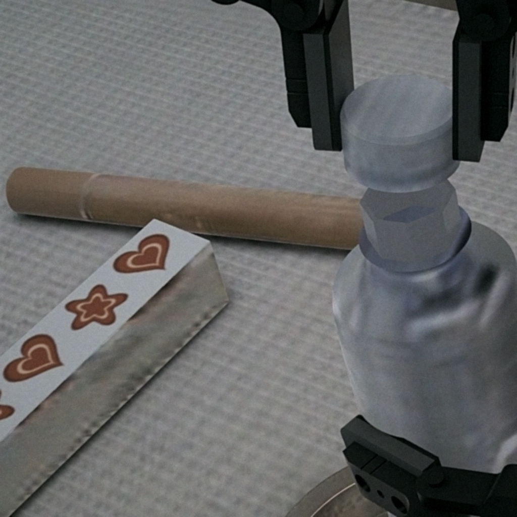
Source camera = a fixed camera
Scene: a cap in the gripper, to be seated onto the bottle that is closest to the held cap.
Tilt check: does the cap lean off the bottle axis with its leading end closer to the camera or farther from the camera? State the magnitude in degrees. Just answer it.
Closer, 1.3°
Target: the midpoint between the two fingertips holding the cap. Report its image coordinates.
x=401, y=117
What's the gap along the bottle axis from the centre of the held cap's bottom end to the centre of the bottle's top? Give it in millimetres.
11.2 mm
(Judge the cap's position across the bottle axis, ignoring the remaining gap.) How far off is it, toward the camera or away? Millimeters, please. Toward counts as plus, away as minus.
-2.5 mm
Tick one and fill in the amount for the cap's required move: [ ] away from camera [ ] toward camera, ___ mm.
Toward camera, 2.5 mm
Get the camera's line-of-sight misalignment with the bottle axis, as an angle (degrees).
51.4°
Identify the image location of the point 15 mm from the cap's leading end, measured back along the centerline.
x=400, y=110
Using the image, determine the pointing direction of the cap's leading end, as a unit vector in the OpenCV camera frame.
[0.10, 0.77, 0.63]
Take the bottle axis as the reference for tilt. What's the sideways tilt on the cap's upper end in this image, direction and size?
Right, 7.1°
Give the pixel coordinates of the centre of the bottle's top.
x=407, y=195
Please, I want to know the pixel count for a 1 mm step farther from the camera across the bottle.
2.3
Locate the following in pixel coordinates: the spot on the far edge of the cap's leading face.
x=395, y=124
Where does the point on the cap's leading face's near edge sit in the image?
x=409, y=192
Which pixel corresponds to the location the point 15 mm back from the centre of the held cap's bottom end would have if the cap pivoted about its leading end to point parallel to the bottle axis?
x=393, y=112
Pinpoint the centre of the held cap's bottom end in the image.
x=402, y=157
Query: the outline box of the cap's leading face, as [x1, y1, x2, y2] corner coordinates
[343, 123, 461, 192]
